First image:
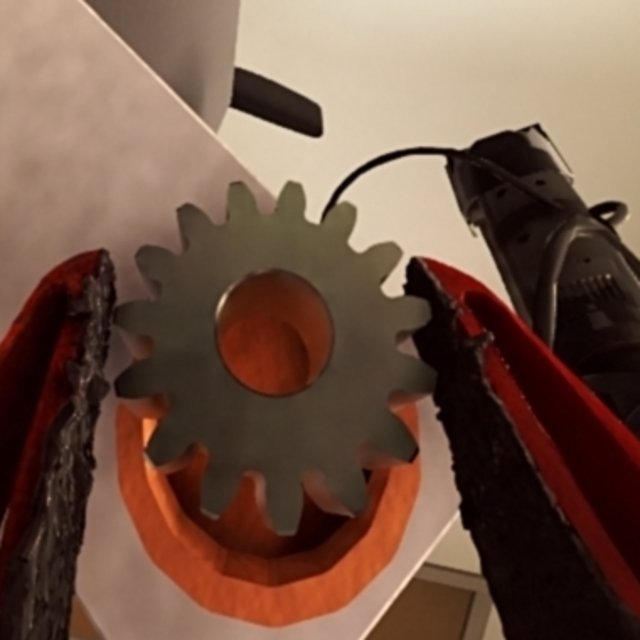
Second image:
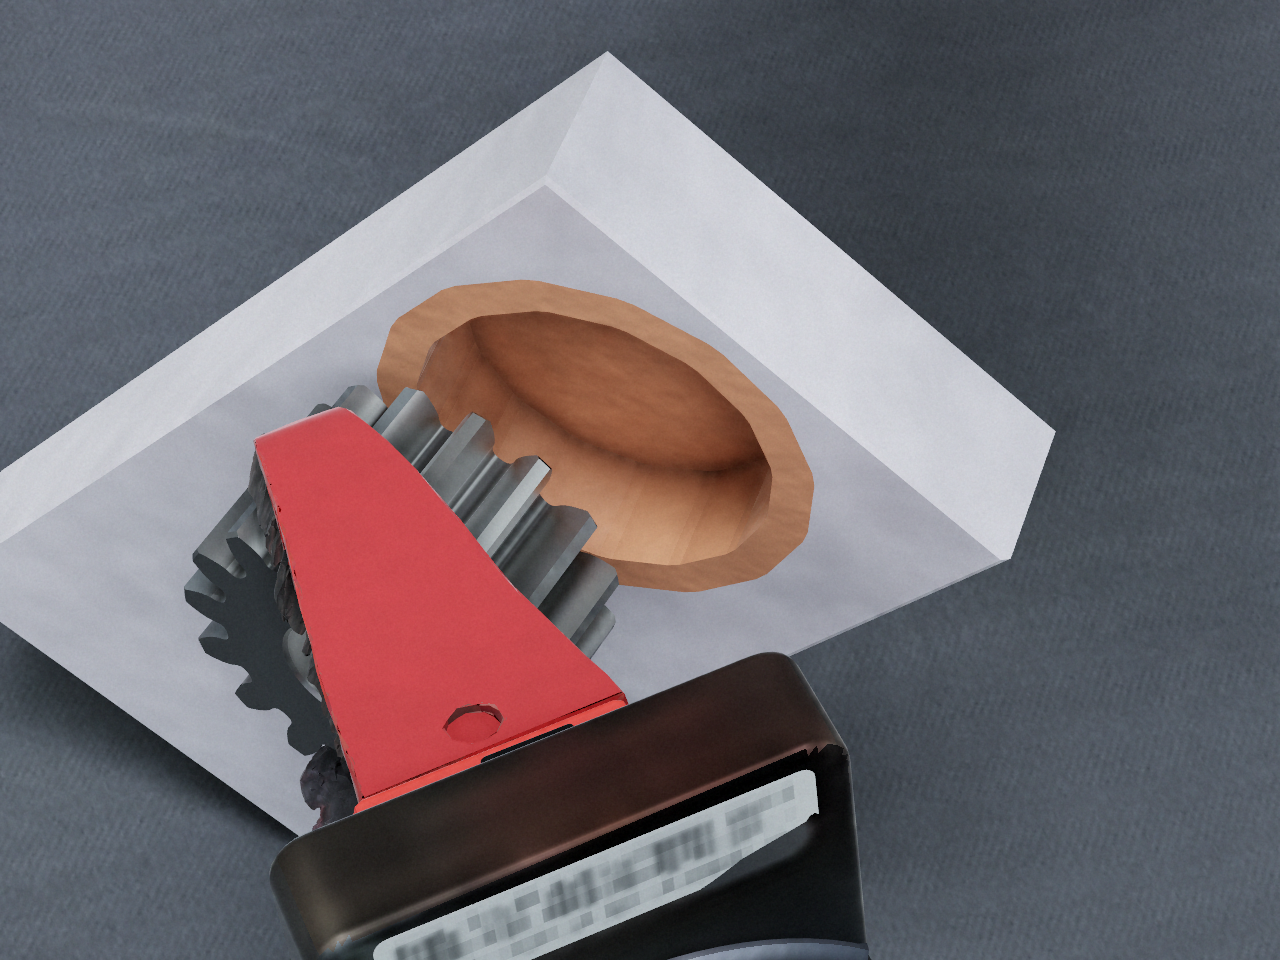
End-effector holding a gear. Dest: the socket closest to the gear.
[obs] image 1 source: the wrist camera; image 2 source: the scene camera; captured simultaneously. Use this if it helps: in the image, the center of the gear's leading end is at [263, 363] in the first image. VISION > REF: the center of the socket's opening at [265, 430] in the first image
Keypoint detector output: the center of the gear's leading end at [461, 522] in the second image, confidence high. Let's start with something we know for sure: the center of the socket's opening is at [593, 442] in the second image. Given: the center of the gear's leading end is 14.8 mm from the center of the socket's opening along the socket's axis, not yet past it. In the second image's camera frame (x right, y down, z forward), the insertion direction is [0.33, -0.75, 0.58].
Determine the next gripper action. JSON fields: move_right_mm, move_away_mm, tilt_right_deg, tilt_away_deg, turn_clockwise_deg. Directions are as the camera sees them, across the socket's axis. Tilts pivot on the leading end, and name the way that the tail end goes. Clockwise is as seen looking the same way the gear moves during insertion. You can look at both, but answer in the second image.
{"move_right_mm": 9.9, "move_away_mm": -4.5, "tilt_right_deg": 10, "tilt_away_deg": -1, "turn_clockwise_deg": 0}
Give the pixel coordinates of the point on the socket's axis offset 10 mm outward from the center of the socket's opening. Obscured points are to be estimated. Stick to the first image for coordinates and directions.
[265, 437]
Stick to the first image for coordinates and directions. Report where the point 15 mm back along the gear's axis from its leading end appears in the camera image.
[269, 345]
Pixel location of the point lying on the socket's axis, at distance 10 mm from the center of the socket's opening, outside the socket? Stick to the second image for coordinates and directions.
[563, 507]
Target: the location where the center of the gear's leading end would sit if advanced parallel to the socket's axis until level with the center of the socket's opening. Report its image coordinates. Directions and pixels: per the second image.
[506, 427]
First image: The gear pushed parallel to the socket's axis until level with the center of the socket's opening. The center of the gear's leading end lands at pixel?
[263, 361]
